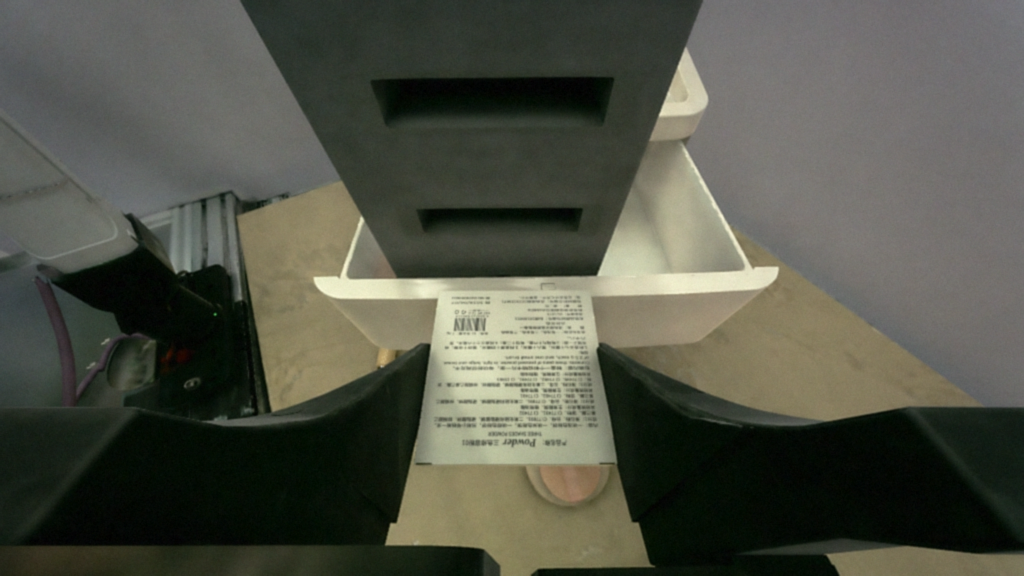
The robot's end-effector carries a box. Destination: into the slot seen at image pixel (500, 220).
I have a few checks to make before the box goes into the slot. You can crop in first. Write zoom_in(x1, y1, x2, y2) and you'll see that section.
zoom_in(210, 90, 670, 550)
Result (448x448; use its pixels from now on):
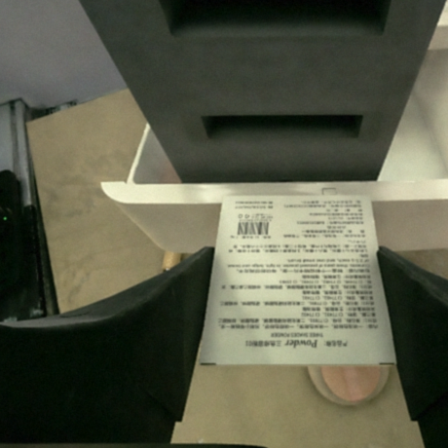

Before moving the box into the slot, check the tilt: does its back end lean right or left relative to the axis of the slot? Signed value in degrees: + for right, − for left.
0

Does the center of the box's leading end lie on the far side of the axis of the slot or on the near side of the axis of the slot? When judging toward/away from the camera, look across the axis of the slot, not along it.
Far side

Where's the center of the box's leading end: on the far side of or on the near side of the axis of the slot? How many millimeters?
31 mm to the far side

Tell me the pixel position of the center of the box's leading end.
(296, 202)

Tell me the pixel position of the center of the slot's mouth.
(282, 127)

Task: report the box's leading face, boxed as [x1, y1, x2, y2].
[222, 194, 370, 208]

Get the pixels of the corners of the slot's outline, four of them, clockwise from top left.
(200, 115), (363, 114), (357, 138), (208, 138)

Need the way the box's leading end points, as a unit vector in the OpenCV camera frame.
[0.00, -0.85, 0.53]

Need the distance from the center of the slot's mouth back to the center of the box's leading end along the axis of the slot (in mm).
25

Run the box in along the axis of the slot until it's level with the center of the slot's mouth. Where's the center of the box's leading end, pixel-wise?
(296, 166)

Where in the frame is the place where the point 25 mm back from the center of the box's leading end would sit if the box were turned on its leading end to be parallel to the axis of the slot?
(296, 244)

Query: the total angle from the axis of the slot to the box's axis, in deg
1

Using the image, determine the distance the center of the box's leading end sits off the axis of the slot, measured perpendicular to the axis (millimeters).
32
